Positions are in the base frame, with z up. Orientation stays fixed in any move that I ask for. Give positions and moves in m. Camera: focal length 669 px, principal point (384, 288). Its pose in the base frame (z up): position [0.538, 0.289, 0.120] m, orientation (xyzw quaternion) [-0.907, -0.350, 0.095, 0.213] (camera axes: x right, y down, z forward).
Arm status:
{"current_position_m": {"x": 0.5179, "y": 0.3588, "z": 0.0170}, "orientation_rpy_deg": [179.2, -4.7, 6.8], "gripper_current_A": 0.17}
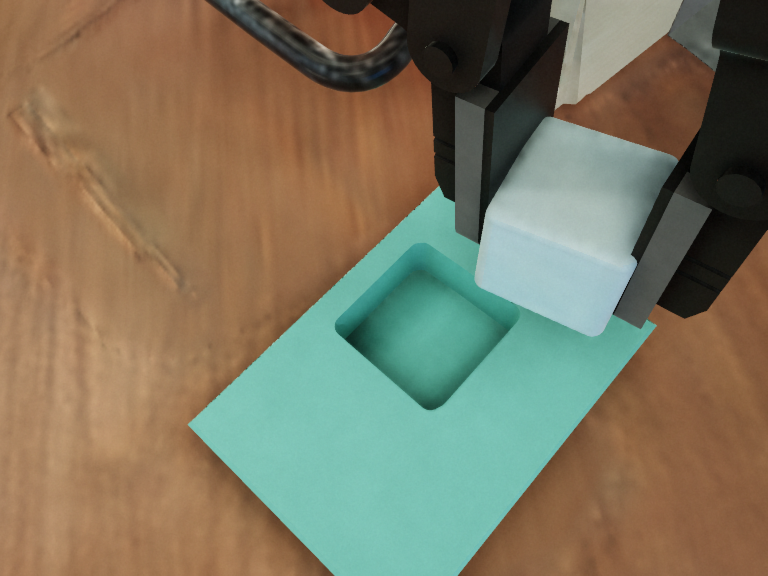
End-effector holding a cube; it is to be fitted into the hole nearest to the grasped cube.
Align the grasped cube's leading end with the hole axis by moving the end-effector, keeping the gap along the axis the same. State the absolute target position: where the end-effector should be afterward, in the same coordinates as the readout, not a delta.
{"x": 0.5009, "y": 0.3413, "z": 0.0170}
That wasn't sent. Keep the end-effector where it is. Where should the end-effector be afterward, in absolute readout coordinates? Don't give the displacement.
{"x": 0.5179, "y": 0.3588, "z": 0.0170}
